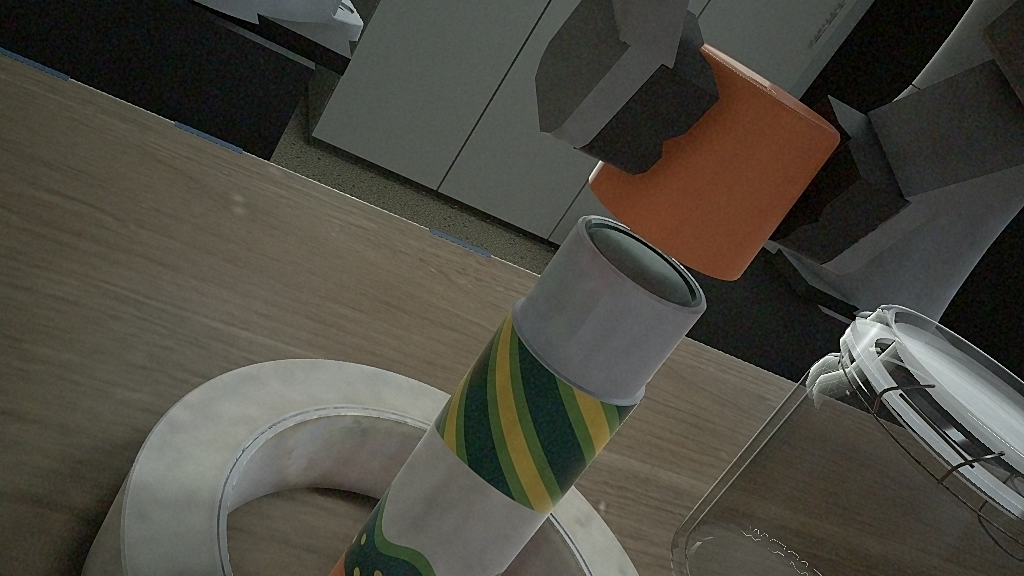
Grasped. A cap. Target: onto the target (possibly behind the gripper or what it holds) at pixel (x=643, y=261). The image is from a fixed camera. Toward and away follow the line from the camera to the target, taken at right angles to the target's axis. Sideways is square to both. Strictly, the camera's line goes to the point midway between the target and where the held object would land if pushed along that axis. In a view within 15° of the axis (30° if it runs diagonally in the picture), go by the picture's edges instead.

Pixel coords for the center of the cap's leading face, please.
(664, 225)
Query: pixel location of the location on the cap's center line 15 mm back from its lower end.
(723, 140)
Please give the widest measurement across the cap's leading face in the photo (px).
180 px
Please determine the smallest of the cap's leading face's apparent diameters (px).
43 px
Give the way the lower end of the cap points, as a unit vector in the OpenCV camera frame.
[-0.50, 0.78, 0.38]
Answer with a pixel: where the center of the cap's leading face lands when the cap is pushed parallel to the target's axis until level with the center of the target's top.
(632, 267)
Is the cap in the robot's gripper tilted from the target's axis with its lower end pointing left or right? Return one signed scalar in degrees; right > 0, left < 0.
2
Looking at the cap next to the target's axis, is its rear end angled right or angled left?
left
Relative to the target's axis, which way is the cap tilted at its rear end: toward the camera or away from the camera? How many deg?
away, 1°
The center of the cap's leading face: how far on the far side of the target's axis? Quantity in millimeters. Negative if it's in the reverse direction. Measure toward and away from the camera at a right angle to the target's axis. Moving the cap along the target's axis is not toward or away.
-6.0
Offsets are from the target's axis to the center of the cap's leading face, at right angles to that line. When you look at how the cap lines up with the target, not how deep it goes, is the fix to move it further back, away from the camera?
Yes
